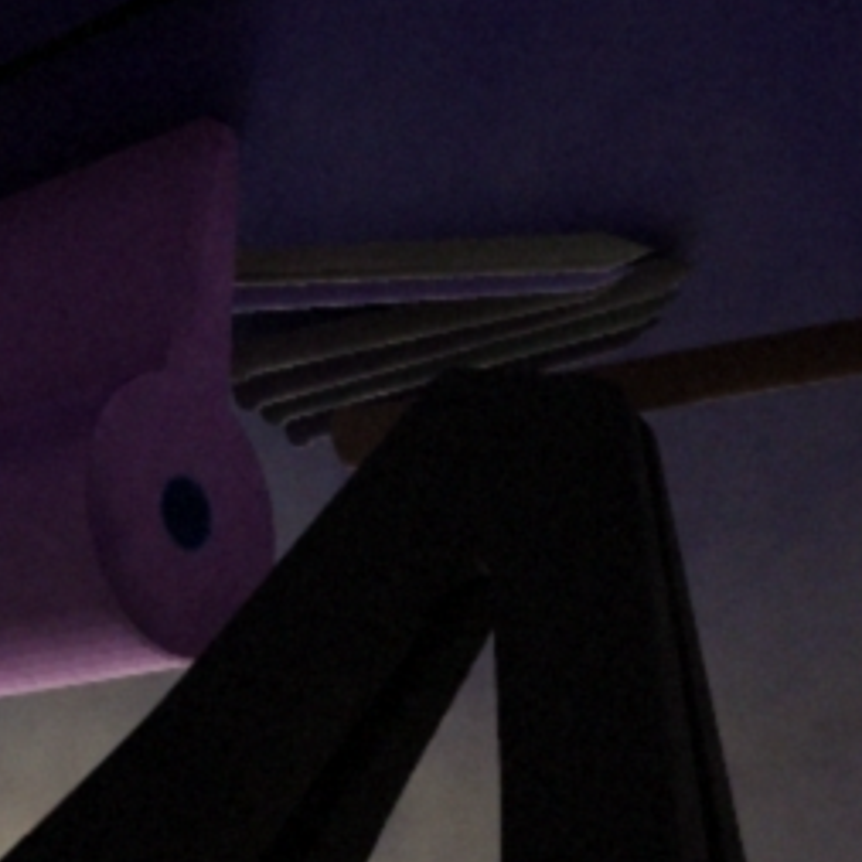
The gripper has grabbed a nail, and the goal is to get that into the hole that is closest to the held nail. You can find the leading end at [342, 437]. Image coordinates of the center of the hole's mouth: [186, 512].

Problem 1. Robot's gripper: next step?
Swing the nail's back end 3.6 degrees up in the image and 7.8 degrees closer to the camera, pivoting on its leading end. Move the nail 2.9 mm down in the image and 0.9 mm closer to the camera. Then slide it straight in.
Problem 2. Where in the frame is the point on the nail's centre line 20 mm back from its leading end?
[591, 393]
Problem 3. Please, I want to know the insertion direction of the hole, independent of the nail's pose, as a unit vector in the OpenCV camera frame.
[-0.81, 0.24, 0.54]
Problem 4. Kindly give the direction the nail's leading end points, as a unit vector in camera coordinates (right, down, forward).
[-0.88, 0.19, 0.43]
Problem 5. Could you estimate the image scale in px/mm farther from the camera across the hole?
7.7
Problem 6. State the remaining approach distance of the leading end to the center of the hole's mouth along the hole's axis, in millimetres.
15.8 mm
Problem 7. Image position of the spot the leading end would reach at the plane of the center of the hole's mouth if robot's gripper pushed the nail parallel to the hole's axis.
[185, 476]
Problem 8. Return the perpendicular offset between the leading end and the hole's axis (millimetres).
3.0
